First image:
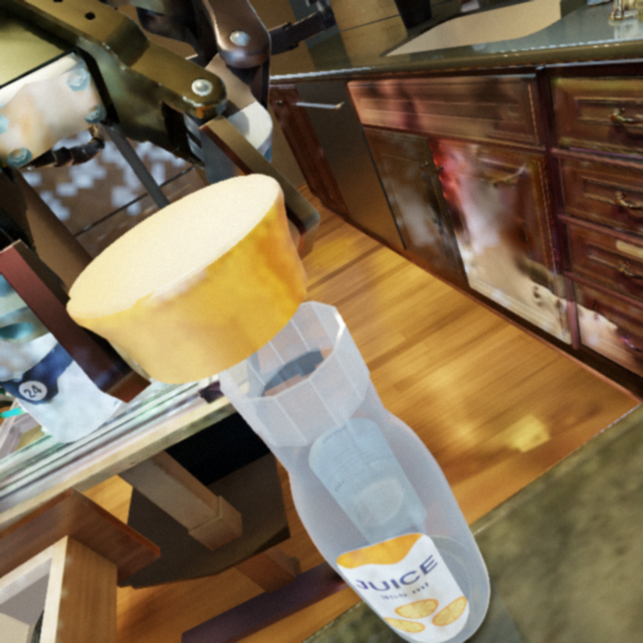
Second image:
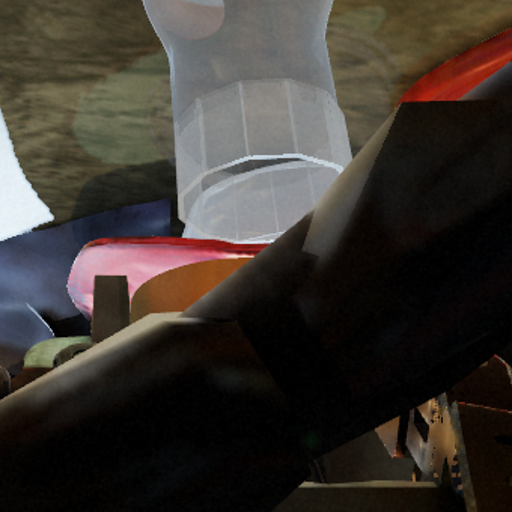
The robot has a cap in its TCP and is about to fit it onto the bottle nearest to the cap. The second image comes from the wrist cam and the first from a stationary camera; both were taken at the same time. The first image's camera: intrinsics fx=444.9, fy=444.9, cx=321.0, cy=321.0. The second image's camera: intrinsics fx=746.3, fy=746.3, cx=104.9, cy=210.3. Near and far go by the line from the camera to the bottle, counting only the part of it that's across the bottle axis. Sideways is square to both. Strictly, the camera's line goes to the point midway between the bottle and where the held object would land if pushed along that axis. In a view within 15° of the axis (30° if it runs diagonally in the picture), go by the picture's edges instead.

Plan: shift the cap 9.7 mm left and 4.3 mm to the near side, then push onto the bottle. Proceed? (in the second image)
Not yet. That move goes the wrong way. Shift the cap 9.7 mm right and 4.3 mm to the near side. Then slide it straight on.
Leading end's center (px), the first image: (225,314)
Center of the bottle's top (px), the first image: (279,346)
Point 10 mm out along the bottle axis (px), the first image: (262,321)
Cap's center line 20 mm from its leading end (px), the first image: (178,249)
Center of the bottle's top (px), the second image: (265,202)
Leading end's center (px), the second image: (231,301)
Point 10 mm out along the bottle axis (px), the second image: (270,241)
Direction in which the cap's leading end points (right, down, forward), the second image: [0.01, -0.87, 0.50]
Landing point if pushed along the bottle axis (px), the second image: (224,215)
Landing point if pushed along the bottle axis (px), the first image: (267,373)

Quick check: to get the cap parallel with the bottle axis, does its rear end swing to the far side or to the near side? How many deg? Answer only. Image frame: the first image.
0 degrees

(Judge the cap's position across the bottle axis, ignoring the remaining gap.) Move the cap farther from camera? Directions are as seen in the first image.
Yes

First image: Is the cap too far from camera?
No
